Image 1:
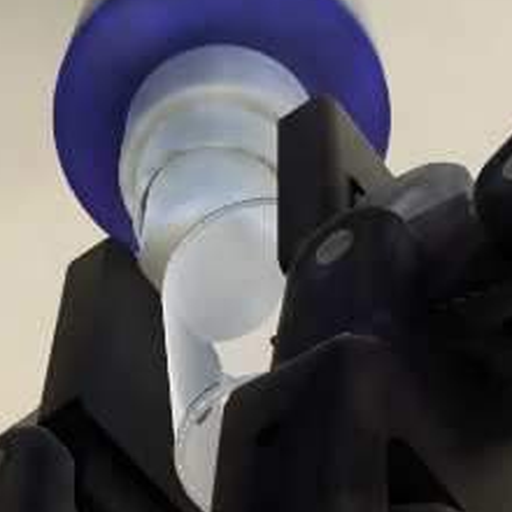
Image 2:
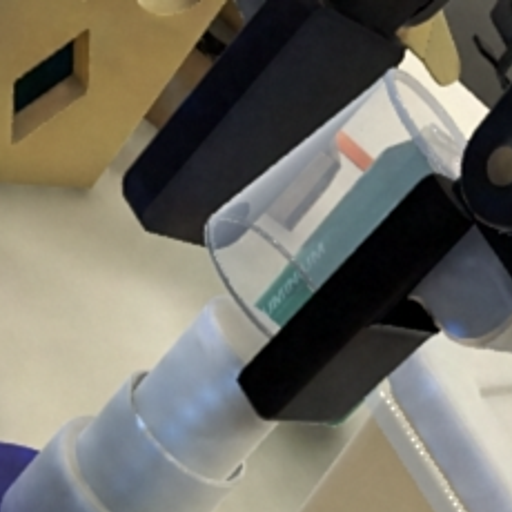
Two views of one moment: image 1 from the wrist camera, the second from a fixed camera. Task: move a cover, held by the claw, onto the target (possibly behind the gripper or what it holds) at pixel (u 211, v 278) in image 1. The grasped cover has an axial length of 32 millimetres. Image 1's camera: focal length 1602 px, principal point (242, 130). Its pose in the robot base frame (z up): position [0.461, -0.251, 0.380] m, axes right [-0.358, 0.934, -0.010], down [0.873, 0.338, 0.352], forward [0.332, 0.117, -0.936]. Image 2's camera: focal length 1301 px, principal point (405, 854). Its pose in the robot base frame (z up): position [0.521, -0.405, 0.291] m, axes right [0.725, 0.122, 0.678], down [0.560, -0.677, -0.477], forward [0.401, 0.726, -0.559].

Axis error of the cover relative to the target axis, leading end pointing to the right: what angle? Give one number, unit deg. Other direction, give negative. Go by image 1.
+1
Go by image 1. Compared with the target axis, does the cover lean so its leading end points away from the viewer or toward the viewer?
Toward
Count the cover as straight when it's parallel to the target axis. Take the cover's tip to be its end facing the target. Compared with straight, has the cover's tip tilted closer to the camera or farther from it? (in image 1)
Closer to the camera.
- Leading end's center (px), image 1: (274, 295)
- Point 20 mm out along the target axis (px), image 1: (205, 361)
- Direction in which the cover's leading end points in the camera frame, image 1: [0.03, -0.41, 0.91]
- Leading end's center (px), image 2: (275, 294)
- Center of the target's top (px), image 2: (262, 343)
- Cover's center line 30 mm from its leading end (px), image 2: (431, 139)
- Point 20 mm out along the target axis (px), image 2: (356, 236)
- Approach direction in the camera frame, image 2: [-0.68, 0.48, 0.56]
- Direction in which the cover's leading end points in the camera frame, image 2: [-0.73, 0.44, 0.53]
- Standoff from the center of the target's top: 3 mm
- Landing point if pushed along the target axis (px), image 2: (259, 312)
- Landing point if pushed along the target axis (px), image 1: (273, 281)
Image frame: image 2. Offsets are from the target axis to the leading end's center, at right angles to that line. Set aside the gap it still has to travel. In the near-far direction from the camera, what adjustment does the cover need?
Move it nearer the camera.
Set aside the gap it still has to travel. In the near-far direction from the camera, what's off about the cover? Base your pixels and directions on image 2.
It's too far from the camera.
